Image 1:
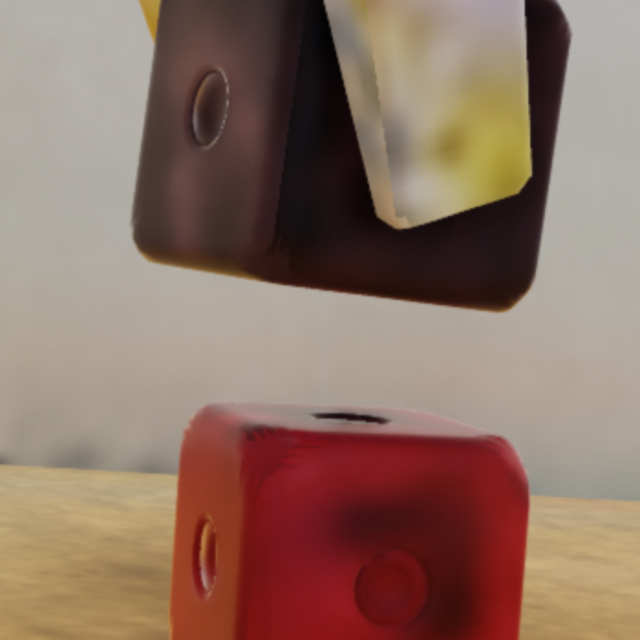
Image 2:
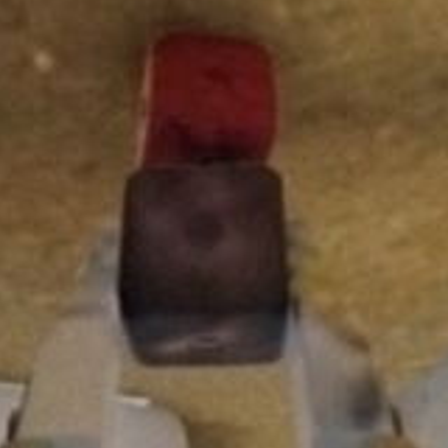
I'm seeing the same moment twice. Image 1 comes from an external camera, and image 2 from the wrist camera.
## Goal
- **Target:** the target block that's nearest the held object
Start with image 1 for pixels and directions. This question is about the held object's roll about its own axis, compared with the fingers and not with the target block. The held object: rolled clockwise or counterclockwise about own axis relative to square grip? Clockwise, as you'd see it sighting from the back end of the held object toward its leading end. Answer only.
counterclockwise

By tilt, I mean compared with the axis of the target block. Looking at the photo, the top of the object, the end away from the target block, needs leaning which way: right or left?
left

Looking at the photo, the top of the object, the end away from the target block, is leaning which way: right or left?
right

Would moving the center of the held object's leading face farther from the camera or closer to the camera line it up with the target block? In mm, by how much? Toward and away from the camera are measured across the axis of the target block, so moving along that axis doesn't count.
farther, 3 mm

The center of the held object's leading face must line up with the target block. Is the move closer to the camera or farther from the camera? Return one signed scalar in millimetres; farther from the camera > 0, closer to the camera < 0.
3

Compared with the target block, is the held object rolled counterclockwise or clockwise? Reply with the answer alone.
counterclockwise

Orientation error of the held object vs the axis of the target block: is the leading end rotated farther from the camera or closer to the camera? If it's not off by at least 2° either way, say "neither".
neither

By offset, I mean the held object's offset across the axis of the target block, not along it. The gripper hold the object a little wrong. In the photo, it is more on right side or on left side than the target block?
Left side
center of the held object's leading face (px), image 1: (321, 287)
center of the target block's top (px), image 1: (351, 418)
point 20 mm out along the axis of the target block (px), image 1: (363, 246)
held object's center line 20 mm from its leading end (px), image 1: (345, 113)
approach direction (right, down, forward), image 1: [-0.07, 1.00, 0.06]
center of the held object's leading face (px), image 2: (206, 200)
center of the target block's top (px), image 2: (205, 164)
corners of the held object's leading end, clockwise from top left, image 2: (126, 162), (280, 158), (275, 233), (141, 236)
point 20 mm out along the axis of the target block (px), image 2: (207, 230)
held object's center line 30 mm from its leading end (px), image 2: (206, 317)
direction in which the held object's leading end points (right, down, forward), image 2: [-0.02, -0.81, 0.58]
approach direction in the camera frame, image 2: [-0.04, -0.77, 0.64]
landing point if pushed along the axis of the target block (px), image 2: (204, 151)
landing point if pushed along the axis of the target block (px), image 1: (311, 417)
